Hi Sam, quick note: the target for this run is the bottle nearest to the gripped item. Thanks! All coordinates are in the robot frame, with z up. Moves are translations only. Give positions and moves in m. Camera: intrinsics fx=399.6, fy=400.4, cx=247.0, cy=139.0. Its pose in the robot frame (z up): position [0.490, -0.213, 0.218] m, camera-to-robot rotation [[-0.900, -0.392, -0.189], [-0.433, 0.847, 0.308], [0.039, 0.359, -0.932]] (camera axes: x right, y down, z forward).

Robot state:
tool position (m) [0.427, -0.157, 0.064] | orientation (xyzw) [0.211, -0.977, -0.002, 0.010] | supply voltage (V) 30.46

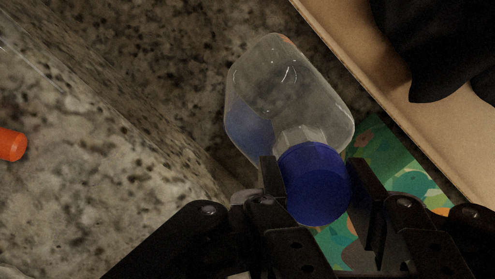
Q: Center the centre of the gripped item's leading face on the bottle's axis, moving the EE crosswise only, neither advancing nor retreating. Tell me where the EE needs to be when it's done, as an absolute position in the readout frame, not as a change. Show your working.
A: Now at [0.427, -0.157, 0.064]
Move by [0.002, -0.003, 0.000]
x: 0.427 + 0.002 = 0.429
y: -0.157 - 0.003 = -0.160
z: 0.064 + 0.000 = 0.064
Answer: [0.429, -0.160, 0.064]

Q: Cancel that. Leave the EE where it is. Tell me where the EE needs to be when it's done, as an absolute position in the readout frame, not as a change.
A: [0.427, -0.157, 0.064]
